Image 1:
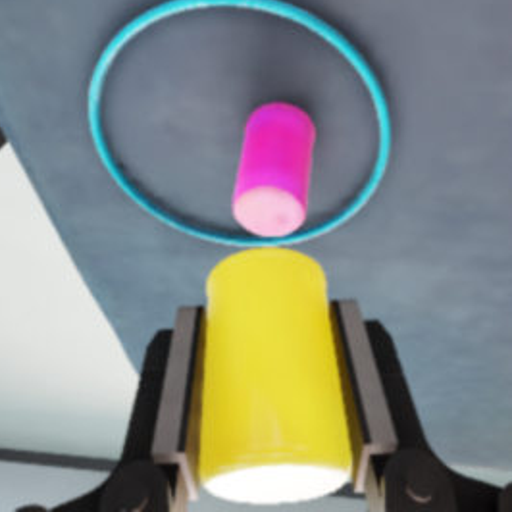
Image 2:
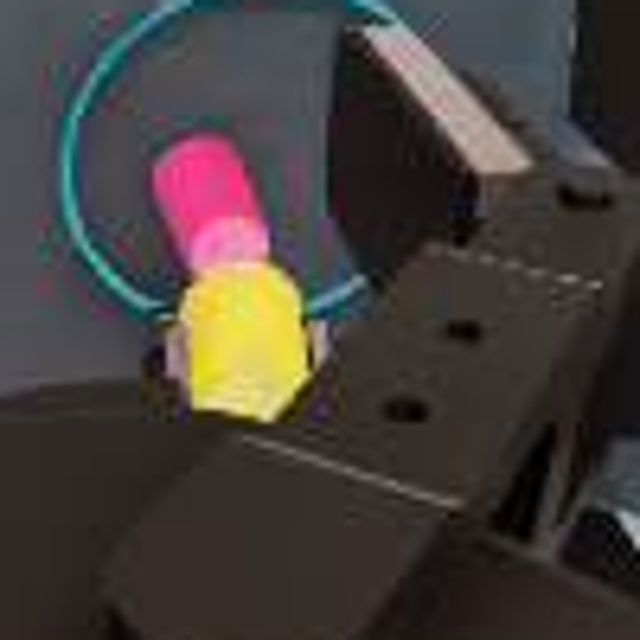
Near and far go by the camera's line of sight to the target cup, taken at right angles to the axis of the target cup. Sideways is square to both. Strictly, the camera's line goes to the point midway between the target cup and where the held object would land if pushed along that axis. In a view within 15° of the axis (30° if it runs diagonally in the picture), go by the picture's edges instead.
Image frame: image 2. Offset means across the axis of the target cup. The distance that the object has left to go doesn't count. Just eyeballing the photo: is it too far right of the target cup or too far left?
It's too far left.
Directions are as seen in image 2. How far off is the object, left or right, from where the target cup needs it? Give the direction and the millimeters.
3.3 mm left
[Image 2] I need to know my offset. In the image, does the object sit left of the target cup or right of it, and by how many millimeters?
Left of it, 3.3 mm
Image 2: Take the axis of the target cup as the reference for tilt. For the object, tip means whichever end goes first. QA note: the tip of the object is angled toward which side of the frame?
Right
